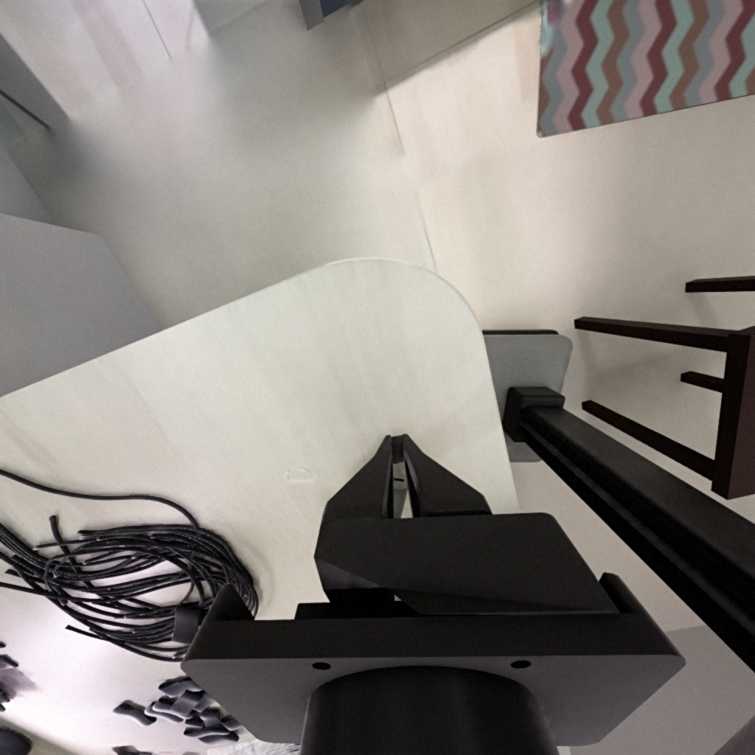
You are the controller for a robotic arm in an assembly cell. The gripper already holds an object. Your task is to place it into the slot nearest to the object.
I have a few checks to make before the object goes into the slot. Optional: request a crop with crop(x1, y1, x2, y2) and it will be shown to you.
crop(350, 430, 450, 530)
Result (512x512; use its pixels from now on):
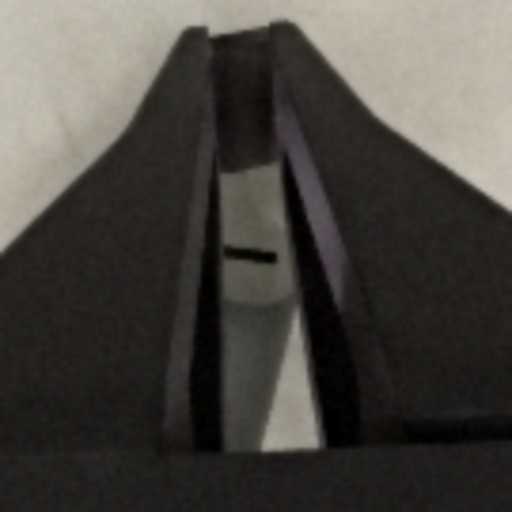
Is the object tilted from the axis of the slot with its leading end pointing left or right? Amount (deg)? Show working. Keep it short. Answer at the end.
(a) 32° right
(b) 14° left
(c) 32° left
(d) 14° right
Leading end at (249, 166)
20 mm back along its center line: (237, 36)
If it were straight, that would be at (278, 34)
The difference has a component of 40.0 px left
At about 8.24 px/mm, that's 40.0 / 8.24 = 4.9 mm
Its rear end leans asin(4.9 / 20) = 14° that way, so its leading end points right
Answer: d
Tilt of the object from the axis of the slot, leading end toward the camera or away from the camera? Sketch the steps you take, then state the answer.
If it were straight, the object would be seen about 53° from end-on
It's seen about 49° from end-on
Its rear end leans 53 - 49 = 4° toward the camera, so its leading end points away from the camera
Answer: Away
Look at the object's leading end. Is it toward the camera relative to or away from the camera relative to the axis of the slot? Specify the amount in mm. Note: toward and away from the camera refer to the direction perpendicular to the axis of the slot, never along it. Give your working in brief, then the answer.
Leading end at (249, 166), slot at (241, 253)
Gap along the axis ≈ 16.0 mm
Pushed straight in, it lands at (227, 264)
Its miss has a component of 14.7 px toward the camera
Scale that way ≈ 5.28 px/mm
Offset = 14.7 / 5.28 = 2.8 mm
Answer: 2.8 mm toward
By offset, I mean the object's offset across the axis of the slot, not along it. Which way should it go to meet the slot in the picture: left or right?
Right
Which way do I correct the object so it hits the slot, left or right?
right
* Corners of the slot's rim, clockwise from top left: (205, 243), (276, 252), (278, 265), (206, 255)
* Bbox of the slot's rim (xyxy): [205, 243, 278, 265]
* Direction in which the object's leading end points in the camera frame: [0.11, 0.93, 0.35]
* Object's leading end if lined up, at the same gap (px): (263, 156)
